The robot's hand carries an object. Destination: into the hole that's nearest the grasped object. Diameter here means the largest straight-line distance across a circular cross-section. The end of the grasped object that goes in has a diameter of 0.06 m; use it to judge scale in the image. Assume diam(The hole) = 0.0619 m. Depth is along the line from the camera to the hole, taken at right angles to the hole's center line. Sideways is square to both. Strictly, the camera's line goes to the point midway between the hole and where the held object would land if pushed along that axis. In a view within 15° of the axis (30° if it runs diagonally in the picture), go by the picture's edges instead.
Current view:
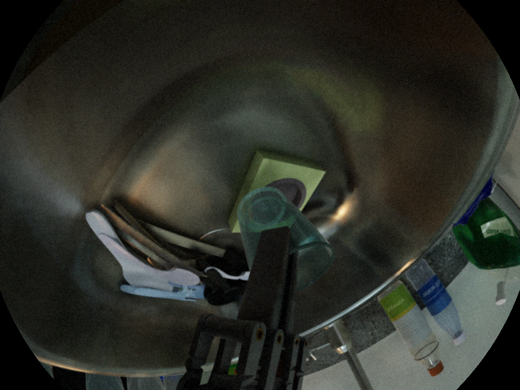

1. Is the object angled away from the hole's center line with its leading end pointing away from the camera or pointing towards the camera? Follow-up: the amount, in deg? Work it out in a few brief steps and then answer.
If it were straight, the object would be seen about 50° from end-on
It's seen about 42° from end-on
Its back end leans 50 - 42 = 8° towards the camera, so its leading end points away from the camera
So: away, 8 degrees

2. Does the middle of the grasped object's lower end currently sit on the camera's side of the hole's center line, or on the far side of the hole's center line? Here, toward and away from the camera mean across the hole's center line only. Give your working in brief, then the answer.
Leading end at (262, 208), hole at (279, 203)
Gap along the axis ≈ 5.9 mm
Pushed straight in, it lands at (260, 204)
Its miss has a component of 8.4 px towards the camera
Scale that way ≈ 0.55 px/mm
Offset = 8.4 / 0.55 = 15.3 mm
So: camera's side

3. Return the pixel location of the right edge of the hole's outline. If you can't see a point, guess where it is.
(301, 190)

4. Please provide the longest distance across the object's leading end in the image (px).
51 px

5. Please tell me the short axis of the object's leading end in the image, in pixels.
38 px

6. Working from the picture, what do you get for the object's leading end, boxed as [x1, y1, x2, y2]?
[237, 186, 285, 227]

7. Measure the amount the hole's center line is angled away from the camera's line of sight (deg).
51 degrees

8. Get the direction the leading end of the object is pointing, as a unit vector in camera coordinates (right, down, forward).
[-0.30, -0.54, 0.79]

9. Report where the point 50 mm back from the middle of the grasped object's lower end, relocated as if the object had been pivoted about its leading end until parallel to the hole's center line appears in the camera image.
(280, 243)
